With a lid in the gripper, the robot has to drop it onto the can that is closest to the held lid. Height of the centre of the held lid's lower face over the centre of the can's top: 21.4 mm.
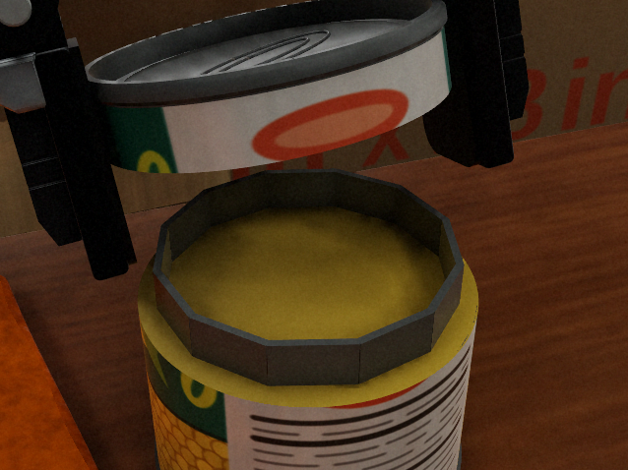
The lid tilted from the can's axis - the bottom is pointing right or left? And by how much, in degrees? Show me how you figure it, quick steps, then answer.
Bottom at [273, 110]
10 mm back along its center line: [262, 56]
If it were straight, that would be at [272, 58]
The difference has a component of 9.8 px left
At about 5.73 px/mm, that's 9.8 / 5.73 = 1.7 mm
Its top leans asin(1.7 / 10) = 10° that way, so its bottom points right
Final answer: Right, 10°
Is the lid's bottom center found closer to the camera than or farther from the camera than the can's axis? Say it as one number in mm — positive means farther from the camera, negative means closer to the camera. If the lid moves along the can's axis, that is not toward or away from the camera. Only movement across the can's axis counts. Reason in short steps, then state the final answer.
Bottom at [273, 110], can at [306, 244]
Gap along the axis ≈ 21.4 mm
Pushed straight on, it lands at [276, 210]
Its miss has a component of 33.9 px farther from the camera
Scale that way ≈ 2.98 px/mm
Offset = 33.9 / 2.98 = 11.4 mm
Final answer: +11.4
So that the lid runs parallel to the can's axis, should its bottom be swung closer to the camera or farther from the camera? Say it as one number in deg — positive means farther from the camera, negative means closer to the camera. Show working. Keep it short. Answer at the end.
If it were straight, the lid would be seen about 64° from end-on
It's seen about 76° from end-on
Its top leans 76 - 64 = 12° farther from the camera, so its bottom points closer to the camera
Final answer: +12
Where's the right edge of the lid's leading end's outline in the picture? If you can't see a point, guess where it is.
[448, 78]
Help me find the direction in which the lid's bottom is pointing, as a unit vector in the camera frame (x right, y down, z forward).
[0.19, 0.92, 0.33]
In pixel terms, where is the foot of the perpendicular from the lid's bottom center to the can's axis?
[306, 140]
